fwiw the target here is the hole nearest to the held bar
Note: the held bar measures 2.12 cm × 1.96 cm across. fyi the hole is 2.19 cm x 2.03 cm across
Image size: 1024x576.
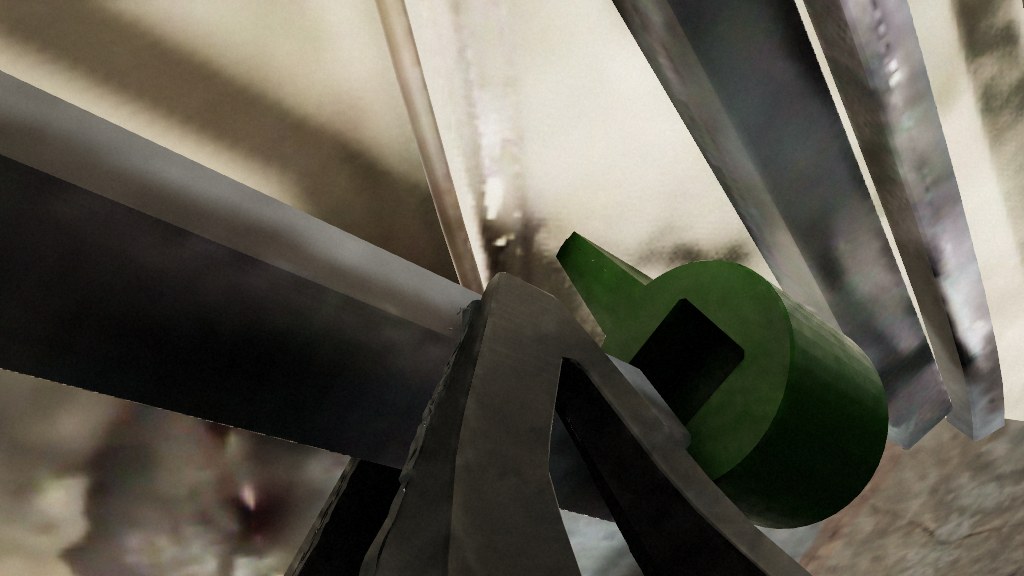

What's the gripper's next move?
Shift the held bar 16.1 mm toward the top of the picture. Then guide it straight in.

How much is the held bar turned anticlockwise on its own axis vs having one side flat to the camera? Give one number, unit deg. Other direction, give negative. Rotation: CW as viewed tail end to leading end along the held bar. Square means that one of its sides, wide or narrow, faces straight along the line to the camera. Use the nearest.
-31

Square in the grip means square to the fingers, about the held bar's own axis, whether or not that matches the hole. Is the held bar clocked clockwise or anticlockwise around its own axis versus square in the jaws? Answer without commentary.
Anticlockwise

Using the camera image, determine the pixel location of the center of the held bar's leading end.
(626, 442)

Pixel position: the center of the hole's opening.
(674, 367)

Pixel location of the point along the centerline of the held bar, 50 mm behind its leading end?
(377, 352)

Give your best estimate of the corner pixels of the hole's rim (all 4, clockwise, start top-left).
(682, 295), (748, 353), (665, 448), (616, 378)

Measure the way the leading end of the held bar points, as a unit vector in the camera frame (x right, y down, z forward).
[0.78, 0.38, 0.49]

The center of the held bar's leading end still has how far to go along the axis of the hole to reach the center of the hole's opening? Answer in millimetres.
4.1 mm

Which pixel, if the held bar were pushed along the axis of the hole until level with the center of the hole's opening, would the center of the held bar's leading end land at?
(641, 448)

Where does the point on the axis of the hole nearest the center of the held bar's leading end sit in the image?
(660, 360)

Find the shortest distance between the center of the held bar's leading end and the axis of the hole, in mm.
16.1 mm
